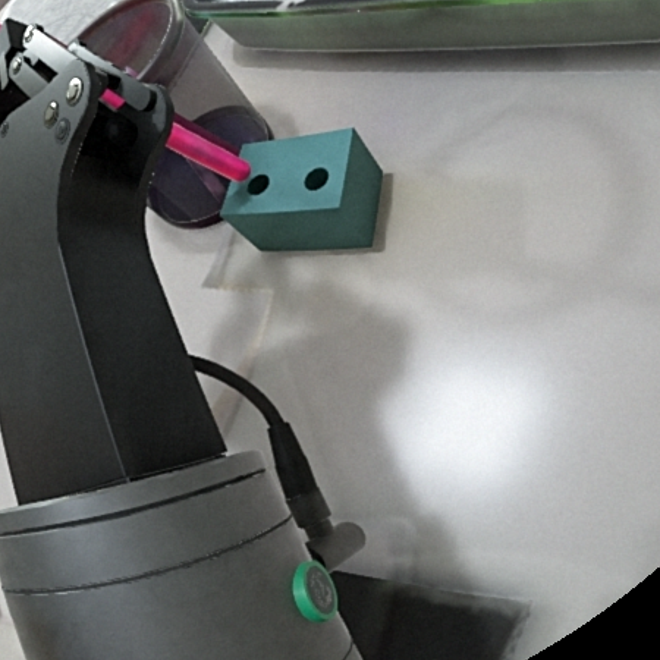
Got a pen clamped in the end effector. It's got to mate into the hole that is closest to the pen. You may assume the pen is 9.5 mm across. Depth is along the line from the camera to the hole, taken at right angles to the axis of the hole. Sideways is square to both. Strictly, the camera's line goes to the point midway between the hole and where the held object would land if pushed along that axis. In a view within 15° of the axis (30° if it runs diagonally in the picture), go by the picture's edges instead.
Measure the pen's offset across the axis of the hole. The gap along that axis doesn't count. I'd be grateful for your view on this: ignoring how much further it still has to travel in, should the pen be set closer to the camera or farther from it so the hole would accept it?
closer
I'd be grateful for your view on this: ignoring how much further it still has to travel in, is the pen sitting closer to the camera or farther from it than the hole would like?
farther
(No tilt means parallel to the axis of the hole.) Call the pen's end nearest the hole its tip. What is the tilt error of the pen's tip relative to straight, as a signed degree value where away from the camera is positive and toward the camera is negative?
-8°
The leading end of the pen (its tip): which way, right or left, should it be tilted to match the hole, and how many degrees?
Left, 16°
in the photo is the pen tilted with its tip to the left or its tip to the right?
right
